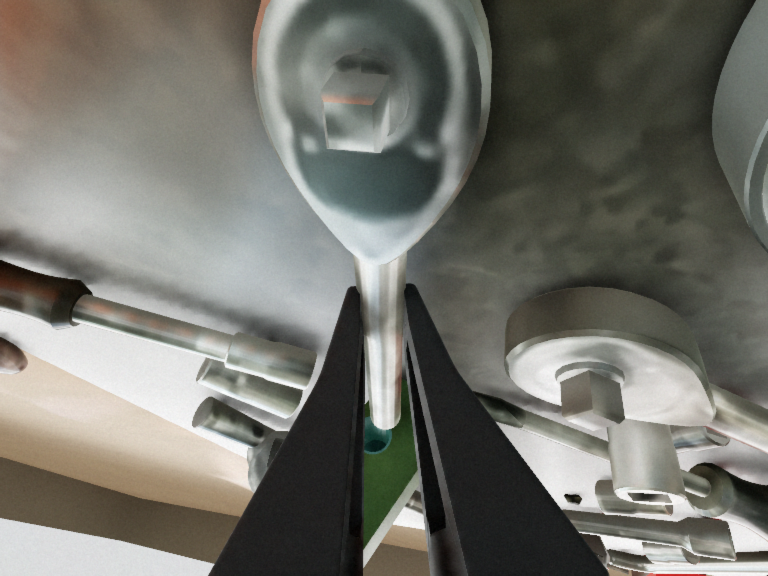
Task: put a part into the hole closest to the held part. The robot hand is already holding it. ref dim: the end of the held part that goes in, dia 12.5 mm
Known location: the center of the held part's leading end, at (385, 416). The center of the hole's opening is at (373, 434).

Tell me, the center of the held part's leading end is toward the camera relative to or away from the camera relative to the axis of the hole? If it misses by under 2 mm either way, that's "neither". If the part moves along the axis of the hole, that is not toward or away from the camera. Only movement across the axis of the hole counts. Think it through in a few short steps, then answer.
Leading end at (385, 416), hole at (373, 434)
Gap along the axis ≈ 8.5 mm
Pushed straight in, it lands at (385, 423)
Its miss has a component of 10.2 px away from the camera
Scale that way ≈ 2.32 px/mm
Offset = 10.2 / 2.32 = 4.4 mm
=> Away
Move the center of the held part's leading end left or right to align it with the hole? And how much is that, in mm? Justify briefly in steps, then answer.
Leading end at (385, 416), hole at (373, 434)
Gap along the axis ≈ 8.5 mm
Pushed straight in, it lands at (385, 423)
Its miss has a component of 13.7 px right
Scale that way ≈ 2.3 px/mm
Offset = 13.7 / 2.3 = 6.0 mm
=> Left, 6.0 mm
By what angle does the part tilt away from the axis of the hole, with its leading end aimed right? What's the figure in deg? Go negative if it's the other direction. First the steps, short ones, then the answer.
Leading end at (385, 416)
50 mm back along its center line: (383, 349)
If it were straight, that would be at (383, 364)
The difference has a component of 1.8 px right
At about 3.06 px/mm, that's 1.8 / 3.06 = 0.6 mm
Its rear end leans asin(0.6 / 50) = 1° that way, so its leading end points left
=> -1
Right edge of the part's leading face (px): (400, 415)
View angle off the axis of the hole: 16°
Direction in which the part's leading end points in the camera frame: [0.02, 0.67, 0.74]
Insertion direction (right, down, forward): [0.02, 0.59, 0.81]
